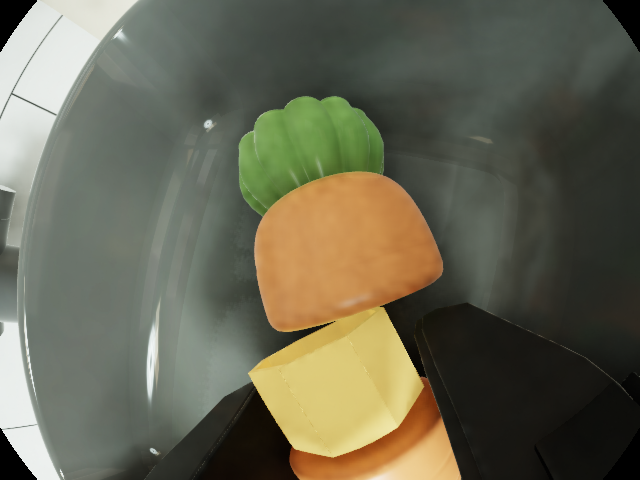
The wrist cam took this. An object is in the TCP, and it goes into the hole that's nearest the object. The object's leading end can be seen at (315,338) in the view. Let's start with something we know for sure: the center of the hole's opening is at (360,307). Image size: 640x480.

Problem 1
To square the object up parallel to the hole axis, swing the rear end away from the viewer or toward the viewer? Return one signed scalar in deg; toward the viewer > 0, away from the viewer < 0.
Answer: 2
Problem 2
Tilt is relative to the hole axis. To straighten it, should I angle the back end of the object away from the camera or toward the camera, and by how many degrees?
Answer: Toward the camera, 2 degrees
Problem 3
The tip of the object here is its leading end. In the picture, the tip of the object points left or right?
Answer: left
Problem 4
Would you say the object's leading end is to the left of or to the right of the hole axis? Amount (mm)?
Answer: Left, 11 mm
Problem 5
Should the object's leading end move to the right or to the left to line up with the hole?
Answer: Right
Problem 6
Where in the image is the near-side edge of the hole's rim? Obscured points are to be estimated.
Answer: (372,307)
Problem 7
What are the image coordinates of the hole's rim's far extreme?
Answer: (354,307)
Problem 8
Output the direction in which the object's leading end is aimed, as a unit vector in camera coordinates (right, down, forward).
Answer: [-0.46, -0.86, 0.22]
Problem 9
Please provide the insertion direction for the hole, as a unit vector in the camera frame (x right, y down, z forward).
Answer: [-0.30, -0.92, 0.26]
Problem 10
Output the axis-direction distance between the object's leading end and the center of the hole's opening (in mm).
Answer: 3 mm
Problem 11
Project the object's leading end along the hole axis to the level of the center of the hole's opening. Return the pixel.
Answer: (310,323)
